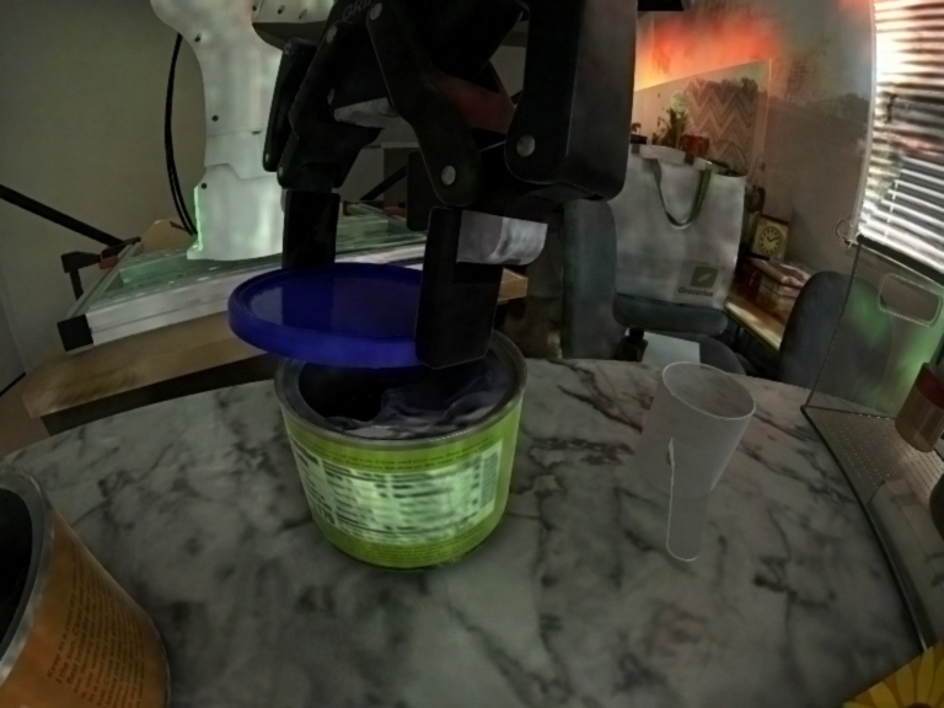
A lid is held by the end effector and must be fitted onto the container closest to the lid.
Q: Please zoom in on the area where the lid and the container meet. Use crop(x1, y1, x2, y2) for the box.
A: crop(30, 70, 530, 570)
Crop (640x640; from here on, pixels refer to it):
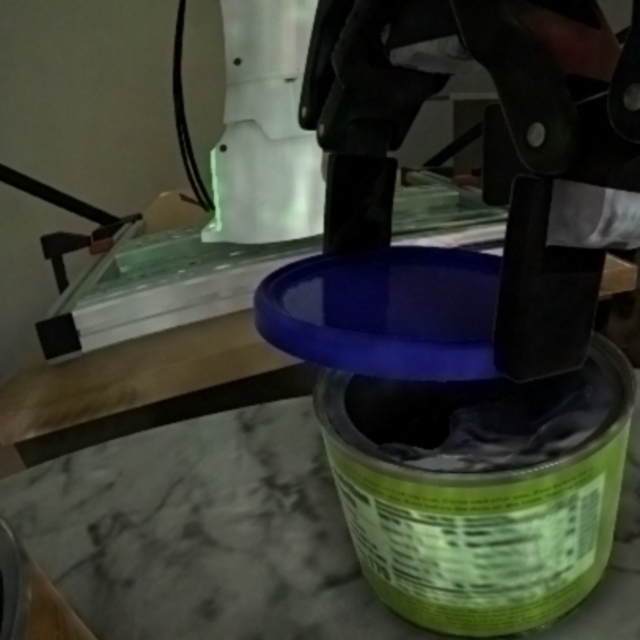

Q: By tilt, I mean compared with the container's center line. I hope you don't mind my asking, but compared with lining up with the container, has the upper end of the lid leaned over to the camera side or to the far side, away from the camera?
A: Far side

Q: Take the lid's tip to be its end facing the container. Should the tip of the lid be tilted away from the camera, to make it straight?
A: Yes

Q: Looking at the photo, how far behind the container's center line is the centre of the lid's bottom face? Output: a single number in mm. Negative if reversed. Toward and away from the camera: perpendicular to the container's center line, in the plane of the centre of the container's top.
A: +8

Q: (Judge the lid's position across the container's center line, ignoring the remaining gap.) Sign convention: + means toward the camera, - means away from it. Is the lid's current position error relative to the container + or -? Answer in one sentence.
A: The error is -.

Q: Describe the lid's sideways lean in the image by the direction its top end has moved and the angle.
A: Right, 6°

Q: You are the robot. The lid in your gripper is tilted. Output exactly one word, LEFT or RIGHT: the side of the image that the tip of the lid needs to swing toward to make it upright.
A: RIGHT

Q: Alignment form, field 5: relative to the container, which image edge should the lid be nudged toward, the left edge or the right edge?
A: Right edge

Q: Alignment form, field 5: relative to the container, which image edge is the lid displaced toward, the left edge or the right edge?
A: Left edge

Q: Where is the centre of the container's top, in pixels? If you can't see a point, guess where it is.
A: [473, 368]

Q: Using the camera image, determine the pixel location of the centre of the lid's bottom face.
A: [424, 309]

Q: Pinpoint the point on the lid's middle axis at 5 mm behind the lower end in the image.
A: [425, 290]

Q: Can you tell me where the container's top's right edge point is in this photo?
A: [629, 358]

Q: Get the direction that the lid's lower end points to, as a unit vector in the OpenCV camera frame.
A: [-0.14, 0.91, 0.39]

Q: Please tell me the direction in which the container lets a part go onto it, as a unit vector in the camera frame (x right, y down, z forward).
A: [-0.05, 0.87, 0.48]

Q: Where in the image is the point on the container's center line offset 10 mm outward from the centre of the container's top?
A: [472, 333]

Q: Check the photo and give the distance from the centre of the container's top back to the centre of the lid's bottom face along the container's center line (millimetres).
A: 14 mm

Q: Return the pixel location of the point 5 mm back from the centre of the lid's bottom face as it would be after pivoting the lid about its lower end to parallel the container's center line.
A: [423, 291]

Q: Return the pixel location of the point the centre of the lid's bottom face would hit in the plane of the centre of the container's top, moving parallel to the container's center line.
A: [428, 356]
